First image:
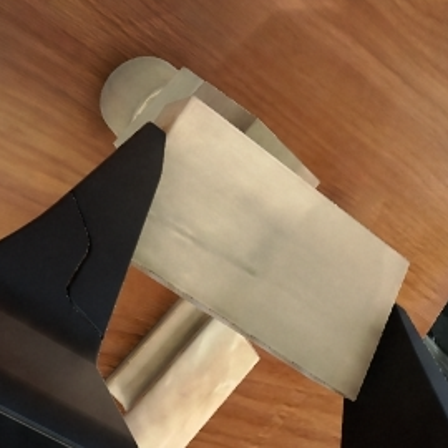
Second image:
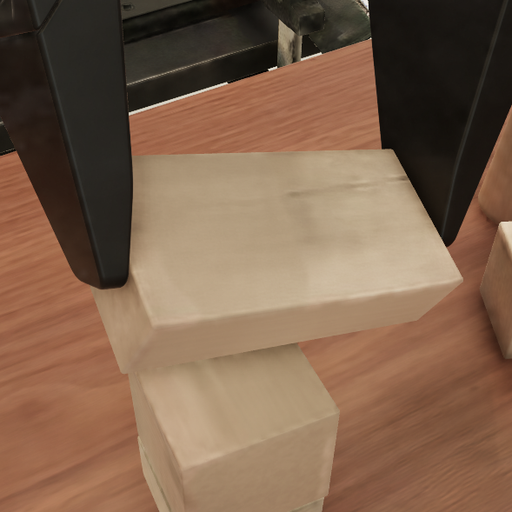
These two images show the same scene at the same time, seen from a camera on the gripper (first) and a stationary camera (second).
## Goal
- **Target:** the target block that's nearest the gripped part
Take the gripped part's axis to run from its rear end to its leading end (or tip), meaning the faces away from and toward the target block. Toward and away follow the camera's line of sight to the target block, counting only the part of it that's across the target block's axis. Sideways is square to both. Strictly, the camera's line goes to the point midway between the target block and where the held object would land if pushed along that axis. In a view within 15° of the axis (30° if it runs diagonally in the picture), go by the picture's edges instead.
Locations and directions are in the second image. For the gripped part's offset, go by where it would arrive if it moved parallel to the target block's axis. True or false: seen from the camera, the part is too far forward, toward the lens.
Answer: False
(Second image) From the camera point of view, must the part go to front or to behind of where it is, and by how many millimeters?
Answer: To front, 11 mm
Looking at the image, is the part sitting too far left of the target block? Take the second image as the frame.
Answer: No
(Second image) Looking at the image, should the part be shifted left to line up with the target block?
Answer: Yes
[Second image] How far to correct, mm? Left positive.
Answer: 4 mm
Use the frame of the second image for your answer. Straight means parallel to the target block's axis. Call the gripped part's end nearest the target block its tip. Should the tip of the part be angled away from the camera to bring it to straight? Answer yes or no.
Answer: no
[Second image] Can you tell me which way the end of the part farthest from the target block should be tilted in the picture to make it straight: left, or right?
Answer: Left
